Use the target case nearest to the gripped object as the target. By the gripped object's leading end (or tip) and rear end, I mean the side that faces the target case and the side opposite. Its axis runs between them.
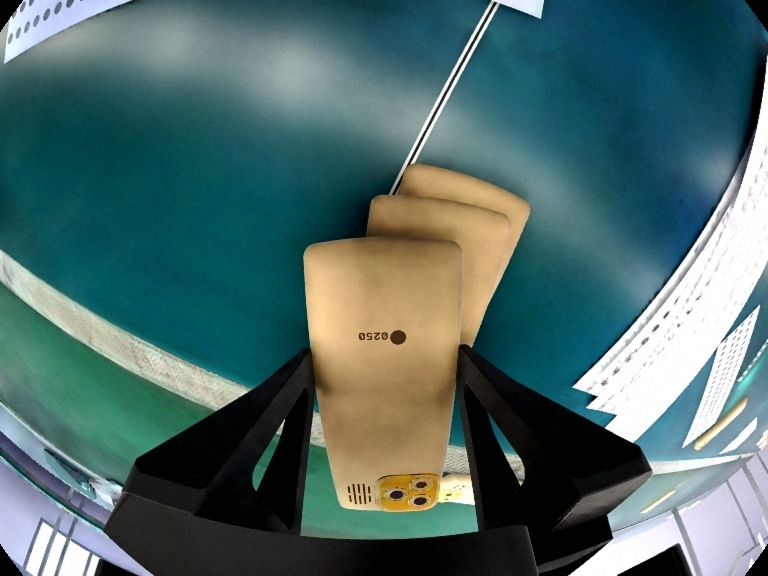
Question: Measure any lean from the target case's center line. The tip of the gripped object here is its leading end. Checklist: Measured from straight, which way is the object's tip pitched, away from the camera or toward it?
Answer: The tip is pitched 16° away from the camera.

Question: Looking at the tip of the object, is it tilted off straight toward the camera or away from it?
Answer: Away

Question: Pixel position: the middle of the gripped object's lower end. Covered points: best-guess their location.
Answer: (386, 406)

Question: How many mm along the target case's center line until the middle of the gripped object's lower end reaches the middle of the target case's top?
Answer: 21.2 mm

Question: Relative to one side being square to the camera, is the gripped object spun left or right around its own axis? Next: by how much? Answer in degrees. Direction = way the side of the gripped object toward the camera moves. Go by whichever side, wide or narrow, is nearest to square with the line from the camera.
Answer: Right, 1°

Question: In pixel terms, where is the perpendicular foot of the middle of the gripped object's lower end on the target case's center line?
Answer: (421, 393)

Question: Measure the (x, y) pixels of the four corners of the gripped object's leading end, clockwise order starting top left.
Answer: (301, 240), (462, 236), (440, 499), (336, 502)

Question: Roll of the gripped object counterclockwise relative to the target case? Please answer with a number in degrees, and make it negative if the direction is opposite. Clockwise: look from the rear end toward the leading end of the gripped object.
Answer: 8

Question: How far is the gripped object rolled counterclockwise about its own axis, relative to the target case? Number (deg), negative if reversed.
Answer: 8

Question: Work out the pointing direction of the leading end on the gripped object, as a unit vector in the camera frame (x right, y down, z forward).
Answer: [-0.02, -0.27, 0.96]

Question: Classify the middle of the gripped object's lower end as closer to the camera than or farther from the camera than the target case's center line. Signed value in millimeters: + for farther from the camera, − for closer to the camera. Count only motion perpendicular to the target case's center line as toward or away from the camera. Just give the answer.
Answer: 6.6

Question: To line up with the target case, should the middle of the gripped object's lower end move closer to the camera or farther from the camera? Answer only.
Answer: Closer

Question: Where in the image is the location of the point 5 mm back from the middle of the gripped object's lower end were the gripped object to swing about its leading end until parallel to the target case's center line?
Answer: (386, 415)

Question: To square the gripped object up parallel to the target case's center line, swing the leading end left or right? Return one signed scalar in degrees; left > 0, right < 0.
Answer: -1

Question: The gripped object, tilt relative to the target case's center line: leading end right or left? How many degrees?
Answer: Left, 1°

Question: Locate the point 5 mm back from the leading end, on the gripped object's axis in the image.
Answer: (386, 413)

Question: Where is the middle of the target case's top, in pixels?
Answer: (416, 356)

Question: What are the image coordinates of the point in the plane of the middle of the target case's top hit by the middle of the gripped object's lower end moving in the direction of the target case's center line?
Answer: (385, 369)

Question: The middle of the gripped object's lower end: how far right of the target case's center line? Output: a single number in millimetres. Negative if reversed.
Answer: -14.4

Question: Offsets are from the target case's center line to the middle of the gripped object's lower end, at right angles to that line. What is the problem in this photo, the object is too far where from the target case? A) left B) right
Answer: A
